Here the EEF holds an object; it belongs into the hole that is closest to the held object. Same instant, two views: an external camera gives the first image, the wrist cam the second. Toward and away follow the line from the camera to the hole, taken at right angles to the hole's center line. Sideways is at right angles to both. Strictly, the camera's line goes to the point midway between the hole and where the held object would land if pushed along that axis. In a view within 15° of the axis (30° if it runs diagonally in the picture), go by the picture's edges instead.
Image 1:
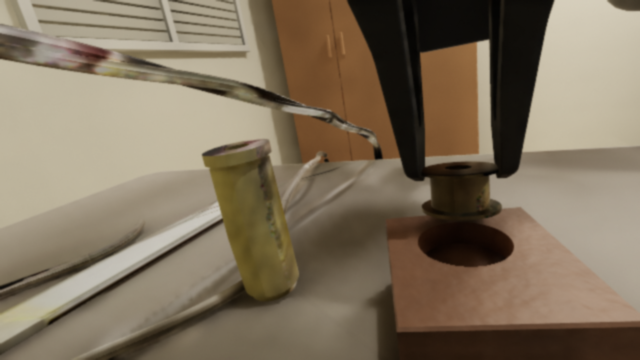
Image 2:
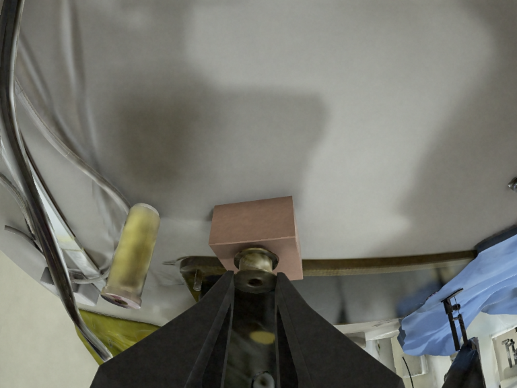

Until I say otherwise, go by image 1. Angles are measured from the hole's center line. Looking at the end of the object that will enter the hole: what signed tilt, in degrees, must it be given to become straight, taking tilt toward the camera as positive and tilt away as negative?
-7°
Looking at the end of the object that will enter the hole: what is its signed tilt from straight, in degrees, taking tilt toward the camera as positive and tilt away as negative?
7°
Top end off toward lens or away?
away
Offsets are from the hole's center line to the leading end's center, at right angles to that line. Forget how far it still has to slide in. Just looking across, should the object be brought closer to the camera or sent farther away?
closer
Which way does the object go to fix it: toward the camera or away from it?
Toward the camera, 9.2 mm.
